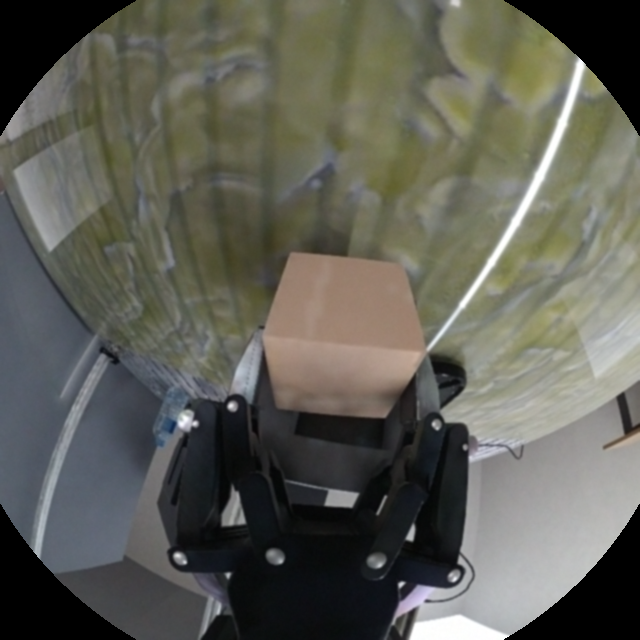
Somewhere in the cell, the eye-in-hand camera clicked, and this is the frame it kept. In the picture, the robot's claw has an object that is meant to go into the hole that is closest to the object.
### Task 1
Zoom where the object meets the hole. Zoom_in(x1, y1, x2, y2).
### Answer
zoom_in(180, 220, 440, 480)
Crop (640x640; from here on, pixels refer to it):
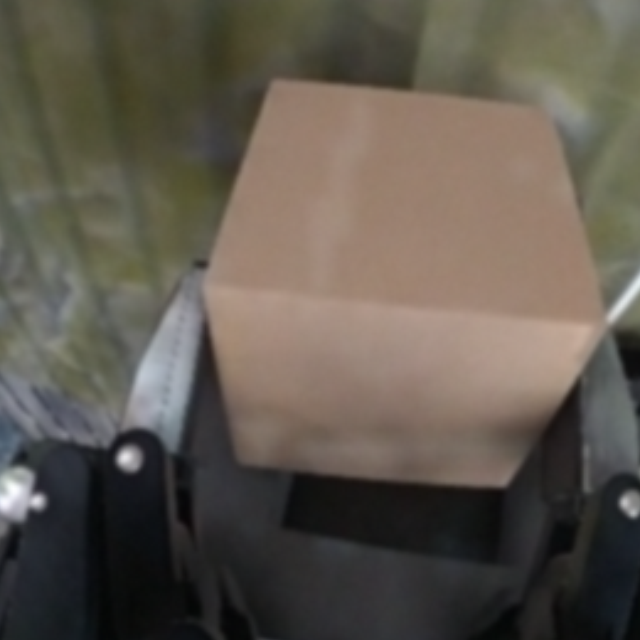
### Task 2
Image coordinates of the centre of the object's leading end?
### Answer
(379,369)
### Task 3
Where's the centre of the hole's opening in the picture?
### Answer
(422,430)
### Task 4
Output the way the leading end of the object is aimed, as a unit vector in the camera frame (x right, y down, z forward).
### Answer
[-0.06, 0.70, 0.71]
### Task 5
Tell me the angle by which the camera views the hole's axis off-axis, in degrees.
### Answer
24°
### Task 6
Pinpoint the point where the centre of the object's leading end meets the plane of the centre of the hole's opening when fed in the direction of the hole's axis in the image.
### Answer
(378,377)
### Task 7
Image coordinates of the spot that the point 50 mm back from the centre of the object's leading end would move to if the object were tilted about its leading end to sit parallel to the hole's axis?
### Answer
(407,242)
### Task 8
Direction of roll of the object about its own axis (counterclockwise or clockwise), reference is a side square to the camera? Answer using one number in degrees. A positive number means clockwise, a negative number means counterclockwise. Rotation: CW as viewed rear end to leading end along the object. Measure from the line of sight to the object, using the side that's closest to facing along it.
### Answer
-5
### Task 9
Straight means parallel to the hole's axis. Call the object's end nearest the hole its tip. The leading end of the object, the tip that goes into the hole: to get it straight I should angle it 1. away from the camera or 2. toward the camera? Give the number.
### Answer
1
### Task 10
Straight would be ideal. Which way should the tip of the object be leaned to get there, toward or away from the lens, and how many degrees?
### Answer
Away from the lens, 6°
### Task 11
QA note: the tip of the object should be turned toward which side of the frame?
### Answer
Left
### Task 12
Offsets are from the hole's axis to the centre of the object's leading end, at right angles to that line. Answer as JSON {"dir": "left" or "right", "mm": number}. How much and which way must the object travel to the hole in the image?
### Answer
{"dir": "right", "mm": 14}
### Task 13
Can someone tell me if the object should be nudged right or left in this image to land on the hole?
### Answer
It should be nudged right.
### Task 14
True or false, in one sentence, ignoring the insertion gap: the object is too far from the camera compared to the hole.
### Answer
True, it is too far from the camera.
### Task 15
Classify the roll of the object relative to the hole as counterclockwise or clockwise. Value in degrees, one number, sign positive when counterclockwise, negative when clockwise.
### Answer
+6
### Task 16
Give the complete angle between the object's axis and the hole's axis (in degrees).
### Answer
6°
